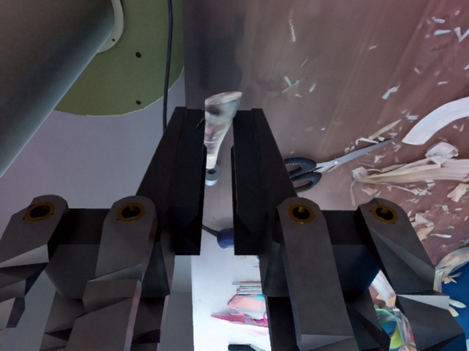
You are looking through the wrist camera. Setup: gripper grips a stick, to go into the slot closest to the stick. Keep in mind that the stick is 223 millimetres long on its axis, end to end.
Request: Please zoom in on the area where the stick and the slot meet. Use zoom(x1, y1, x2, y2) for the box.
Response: zoom(170, 140, 270, 240)
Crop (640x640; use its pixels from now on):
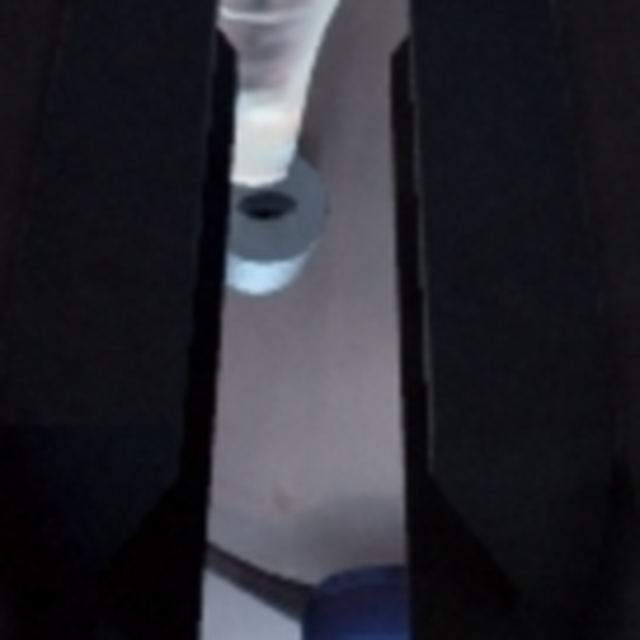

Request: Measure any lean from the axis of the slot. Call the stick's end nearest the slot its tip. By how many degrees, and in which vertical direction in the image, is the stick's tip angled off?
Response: 4° up

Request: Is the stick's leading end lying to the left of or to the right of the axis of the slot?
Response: Left

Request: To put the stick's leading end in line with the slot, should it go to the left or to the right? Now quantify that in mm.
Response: Right, 2.2 mm

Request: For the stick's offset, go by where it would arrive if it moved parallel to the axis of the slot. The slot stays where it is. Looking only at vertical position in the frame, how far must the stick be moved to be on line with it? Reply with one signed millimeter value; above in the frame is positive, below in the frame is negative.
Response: -2.8 mm

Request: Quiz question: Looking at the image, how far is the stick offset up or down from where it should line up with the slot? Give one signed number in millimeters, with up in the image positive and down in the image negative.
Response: +2.8 mm

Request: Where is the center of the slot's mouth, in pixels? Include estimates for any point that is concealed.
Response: (266, 205)

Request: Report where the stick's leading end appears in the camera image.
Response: (257, 174)

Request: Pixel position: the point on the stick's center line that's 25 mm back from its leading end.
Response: (261, 158)

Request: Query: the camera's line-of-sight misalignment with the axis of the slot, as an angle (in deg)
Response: 9 degrees

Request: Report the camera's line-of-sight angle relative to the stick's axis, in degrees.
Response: 5 degrees

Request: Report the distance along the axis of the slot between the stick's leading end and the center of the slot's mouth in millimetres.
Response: Unclear from nearly end-on: probably 0 to 27 mm. A side view would settle it.

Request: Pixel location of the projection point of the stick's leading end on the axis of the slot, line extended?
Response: (270, 191)

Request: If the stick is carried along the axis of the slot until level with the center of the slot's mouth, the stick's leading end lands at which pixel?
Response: (254, 189)
